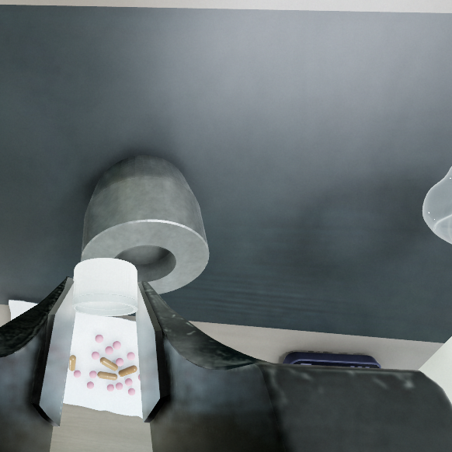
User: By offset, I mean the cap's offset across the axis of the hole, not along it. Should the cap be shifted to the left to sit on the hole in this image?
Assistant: No
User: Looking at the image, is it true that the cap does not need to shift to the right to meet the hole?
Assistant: No
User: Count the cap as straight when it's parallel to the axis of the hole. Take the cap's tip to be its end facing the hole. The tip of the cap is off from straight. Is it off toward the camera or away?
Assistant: toward
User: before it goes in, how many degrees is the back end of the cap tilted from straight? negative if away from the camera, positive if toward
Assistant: -14°
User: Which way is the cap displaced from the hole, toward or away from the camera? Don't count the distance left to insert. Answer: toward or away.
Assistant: toward
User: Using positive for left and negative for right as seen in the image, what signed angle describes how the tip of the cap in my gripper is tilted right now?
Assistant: -2°
